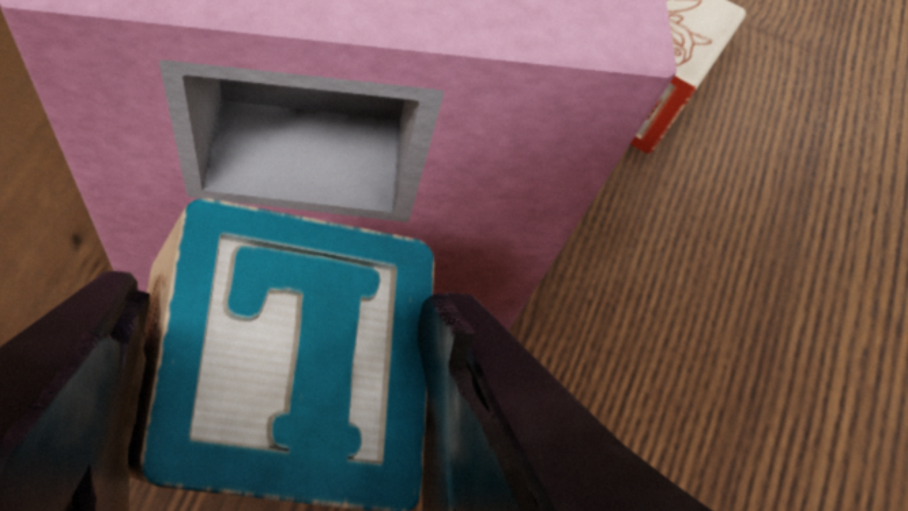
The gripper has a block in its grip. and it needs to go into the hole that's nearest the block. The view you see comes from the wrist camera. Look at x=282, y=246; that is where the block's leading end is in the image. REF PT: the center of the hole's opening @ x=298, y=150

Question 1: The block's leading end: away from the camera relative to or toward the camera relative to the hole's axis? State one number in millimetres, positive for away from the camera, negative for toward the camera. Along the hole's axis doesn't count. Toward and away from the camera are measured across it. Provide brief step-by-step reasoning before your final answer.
Leading end at x=282, y=246, hole at x=298, y=150
Gap along the axis ≈ 17.5 mm
Pushed straight in, it lands at x=299, y=136
Its miss has a component of 14.5 px toward the camera
Scale that way ≈ 3.75 px/mm
Offset = 14.5 / 3.75 = 3.9 mm
Answer: -3.9
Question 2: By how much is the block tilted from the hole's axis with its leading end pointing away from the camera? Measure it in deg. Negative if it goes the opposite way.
-11
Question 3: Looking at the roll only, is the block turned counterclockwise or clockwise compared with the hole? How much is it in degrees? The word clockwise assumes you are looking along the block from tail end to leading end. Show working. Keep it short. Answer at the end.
Across its leading end, its midline runs from x=170, y=225 to x=388, y=266
Matched to the hole, that would run from x=170, y=234 to x=395, y=258
So it's rolled about 17° clockwise
Answer: clockwise, 17°
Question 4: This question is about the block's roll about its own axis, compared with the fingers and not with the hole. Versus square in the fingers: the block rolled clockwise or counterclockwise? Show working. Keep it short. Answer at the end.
Across its leading end, its midline runs from x=170, y=225 to x=388, y=266
Square in the fingers, that would run from x=170, y=233 to x=395, y=259
So it's rolled about 15° clockwise
Answer: clockwise
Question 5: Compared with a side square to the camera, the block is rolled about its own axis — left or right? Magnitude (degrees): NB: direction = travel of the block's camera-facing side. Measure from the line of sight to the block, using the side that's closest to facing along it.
right, 13°
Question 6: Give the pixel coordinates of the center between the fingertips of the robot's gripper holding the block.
x=284, y=320
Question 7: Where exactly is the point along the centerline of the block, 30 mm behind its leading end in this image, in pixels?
x=252, y=491
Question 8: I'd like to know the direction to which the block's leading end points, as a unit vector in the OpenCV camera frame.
[0.11, -0.93, 0.36]
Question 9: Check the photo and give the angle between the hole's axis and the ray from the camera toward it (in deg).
58°
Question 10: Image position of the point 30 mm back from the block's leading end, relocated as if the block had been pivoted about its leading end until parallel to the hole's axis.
x=246, y=486
